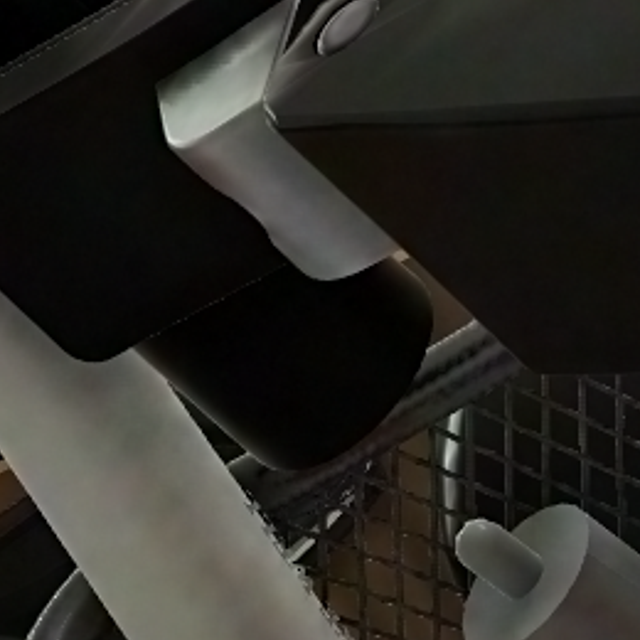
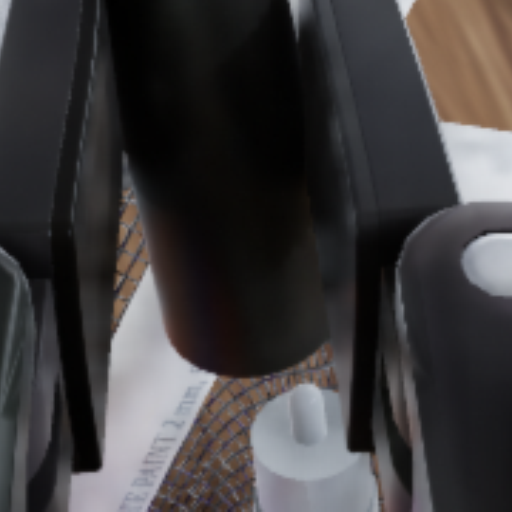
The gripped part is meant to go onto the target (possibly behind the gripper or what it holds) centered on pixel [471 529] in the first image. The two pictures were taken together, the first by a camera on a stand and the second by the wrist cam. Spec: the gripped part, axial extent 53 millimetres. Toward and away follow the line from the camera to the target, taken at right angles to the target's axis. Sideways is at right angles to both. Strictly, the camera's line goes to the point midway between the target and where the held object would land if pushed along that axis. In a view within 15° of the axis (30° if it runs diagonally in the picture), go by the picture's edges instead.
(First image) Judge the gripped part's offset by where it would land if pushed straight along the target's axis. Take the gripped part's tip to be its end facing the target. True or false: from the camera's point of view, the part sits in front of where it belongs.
True

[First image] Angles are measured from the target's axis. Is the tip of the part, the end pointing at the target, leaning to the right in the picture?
Yes

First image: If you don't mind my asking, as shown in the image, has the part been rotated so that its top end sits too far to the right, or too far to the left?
Its top end sits 14° too far to the left.
